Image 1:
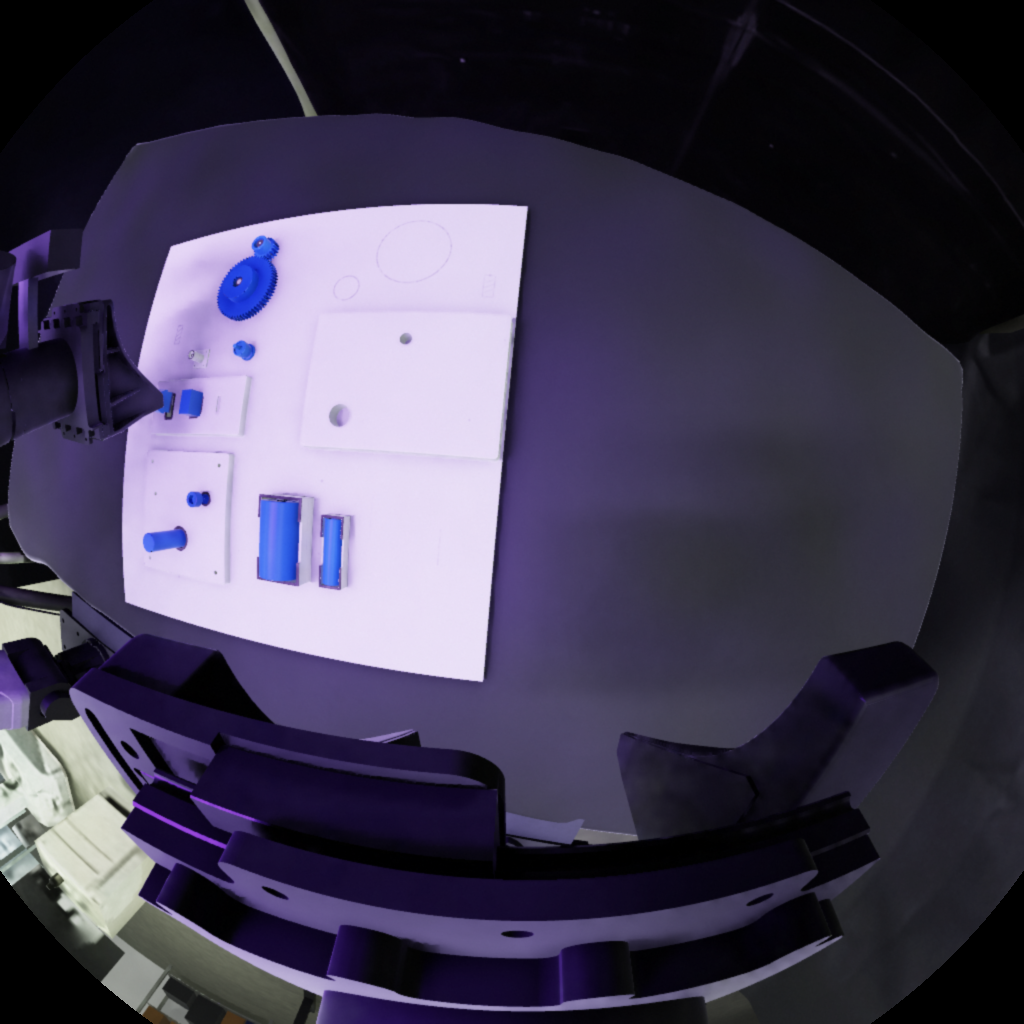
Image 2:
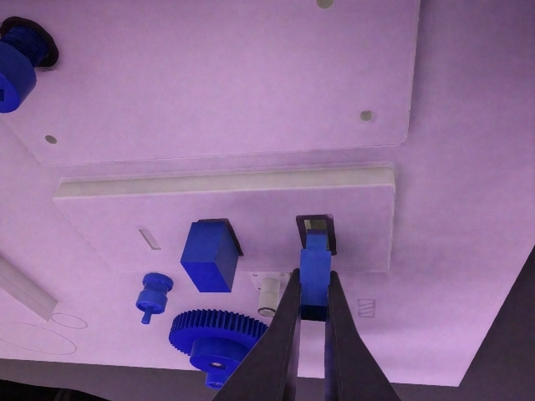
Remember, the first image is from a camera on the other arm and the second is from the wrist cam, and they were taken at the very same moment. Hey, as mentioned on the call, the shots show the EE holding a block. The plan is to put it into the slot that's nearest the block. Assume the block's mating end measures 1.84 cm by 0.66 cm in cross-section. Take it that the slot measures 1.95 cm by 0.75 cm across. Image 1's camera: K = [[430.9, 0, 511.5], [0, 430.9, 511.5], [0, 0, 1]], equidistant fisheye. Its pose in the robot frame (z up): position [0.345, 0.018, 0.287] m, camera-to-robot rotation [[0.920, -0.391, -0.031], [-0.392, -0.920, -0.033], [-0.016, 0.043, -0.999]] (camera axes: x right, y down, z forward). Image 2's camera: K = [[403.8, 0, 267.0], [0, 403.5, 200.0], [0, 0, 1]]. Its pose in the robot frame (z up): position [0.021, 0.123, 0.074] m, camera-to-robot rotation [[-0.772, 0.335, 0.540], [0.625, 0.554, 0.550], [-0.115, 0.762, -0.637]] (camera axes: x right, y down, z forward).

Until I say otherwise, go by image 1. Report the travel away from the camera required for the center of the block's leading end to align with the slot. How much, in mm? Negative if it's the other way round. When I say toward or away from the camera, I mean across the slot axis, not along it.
0

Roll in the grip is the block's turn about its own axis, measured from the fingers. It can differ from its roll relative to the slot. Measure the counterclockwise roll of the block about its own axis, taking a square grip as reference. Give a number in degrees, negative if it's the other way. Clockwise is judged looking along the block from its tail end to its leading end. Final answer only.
0

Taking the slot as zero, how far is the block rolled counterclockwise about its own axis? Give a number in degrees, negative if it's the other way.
-7

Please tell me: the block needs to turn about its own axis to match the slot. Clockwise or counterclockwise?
Counterclockwise

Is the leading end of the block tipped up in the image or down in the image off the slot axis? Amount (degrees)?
Up, 4 degrees

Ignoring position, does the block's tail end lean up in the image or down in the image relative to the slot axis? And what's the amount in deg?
Down, 4 degrees

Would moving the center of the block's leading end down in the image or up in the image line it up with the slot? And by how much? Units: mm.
Down, 4 mm

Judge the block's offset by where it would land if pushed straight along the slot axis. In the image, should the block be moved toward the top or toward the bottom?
Bottom
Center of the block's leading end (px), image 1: (169, 402)
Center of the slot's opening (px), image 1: (169, 406)
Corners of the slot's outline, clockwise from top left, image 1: (168, 396), (173, 395), (170, 416), (165, 417)
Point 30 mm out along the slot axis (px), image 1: (147, 401)
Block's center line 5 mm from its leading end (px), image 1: (166, 401)
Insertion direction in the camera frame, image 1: [0.02, -0.04, 1.00]
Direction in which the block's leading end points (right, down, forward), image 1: [0.03, -0.11, 0.99]
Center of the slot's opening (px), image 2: (317, 236)
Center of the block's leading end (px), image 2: (316, 246)
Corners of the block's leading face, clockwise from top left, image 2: (307, 228), (326, 229), (324, 262), (306, 260)
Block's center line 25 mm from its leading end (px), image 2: (313, 310)
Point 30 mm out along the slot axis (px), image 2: (313, 318)
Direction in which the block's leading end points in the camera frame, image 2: [0.12, -0.72, 0.68]
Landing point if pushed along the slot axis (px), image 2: (316, 242)
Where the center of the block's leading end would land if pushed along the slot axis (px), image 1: (170, 402)
